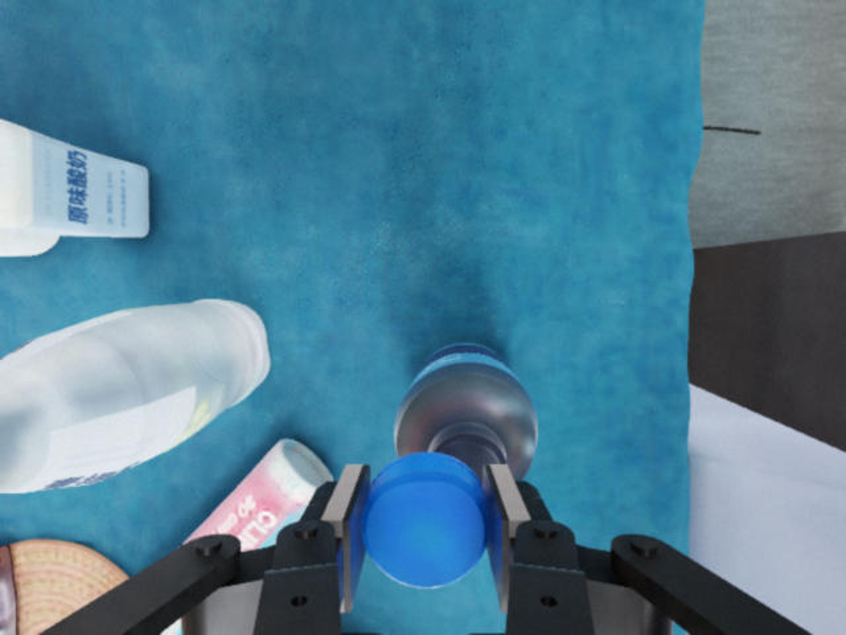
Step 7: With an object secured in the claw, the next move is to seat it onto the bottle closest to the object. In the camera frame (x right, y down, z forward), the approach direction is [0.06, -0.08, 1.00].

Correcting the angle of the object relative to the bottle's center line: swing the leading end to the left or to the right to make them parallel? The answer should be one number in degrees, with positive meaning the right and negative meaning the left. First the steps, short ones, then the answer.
Leading end at (426, 505)
10 mm back along its center line: (426, 522)
If it were straight, that would be at (424, 522)
The difference has a component of 2.2 px to the right
At about 3.7 px/mm, that's 2.2 / 3.7 = 0.6 mm
Its back end leans asin(0.6 / 10) = 3° that way, so its leading end points to the left
Answer: 3

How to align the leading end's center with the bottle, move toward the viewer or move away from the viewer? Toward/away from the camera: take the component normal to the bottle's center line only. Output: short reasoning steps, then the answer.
Leading end at (426, 505), bottle at (467, 475)
Gap along the axis ≈ 27.2 mm
Pushed straight on, it lands at (430, 469)
Its miss has a component of 4.2 px toward the viewer
Scale that way ≈ 2.84 px/mm
Offset = 4.2 / 2.84 = 1.5 mm
Answer: away
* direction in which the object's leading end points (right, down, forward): [0.00, -0.09, 1.00]
